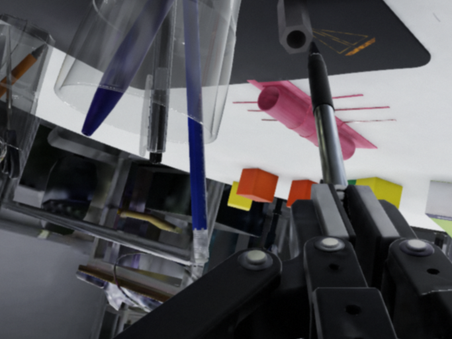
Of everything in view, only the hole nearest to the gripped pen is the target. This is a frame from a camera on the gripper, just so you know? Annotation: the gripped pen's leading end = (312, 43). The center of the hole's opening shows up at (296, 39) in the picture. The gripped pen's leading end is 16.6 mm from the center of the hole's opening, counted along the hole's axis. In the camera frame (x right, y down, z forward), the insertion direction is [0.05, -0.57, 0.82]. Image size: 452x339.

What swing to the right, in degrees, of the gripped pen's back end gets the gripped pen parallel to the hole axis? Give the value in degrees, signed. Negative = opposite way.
+1
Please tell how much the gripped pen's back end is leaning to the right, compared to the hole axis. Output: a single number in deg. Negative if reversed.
-1
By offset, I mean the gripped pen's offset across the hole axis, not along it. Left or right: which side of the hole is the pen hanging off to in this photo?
right
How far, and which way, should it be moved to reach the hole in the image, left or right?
8 mm left
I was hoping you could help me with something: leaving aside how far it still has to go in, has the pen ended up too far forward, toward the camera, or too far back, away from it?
forward
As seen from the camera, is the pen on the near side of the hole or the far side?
near
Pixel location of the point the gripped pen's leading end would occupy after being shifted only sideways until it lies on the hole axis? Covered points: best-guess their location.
(297, 52)
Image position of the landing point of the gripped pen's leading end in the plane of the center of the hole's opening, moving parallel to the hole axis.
(310, 31)
